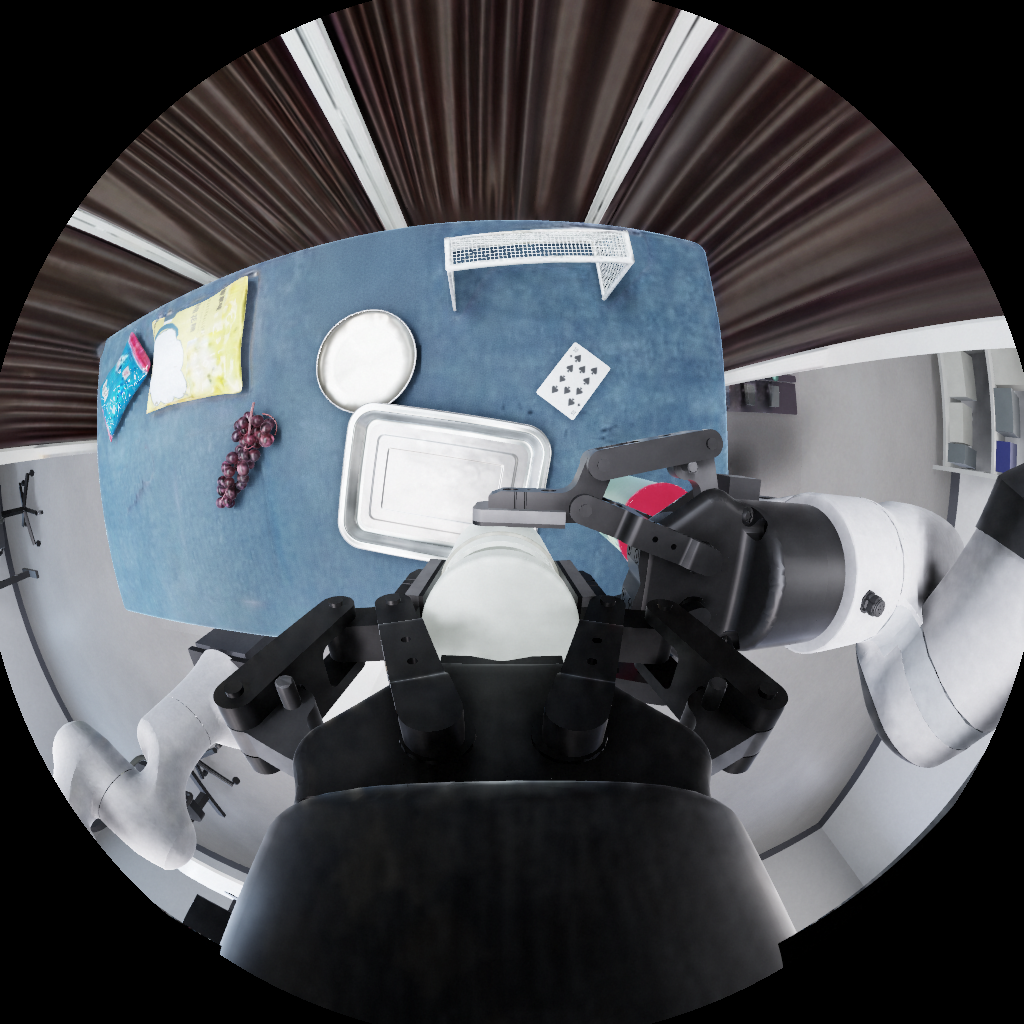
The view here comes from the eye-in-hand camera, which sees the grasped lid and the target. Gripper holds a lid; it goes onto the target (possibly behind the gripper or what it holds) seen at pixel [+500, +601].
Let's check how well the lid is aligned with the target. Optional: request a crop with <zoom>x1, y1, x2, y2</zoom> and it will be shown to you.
<zoom>370, 500, 590, 720</zoom>
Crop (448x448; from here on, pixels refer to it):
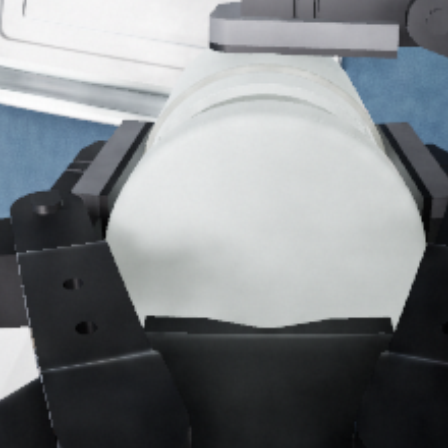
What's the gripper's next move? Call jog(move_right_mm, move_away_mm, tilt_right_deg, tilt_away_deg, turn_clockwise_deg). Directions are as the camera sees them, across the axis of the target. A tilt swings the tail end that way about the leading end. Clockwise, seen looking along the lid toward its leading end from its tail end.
jog(0.0, -5.7, 0, 5, 0)
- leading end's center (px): [265, 247]
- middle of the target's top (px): [265, 205]
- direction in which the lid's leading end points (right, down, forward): [-0.03, -0.10, 0.99]
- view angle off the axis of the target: 24°
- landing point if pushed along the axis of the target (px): [265, 234]
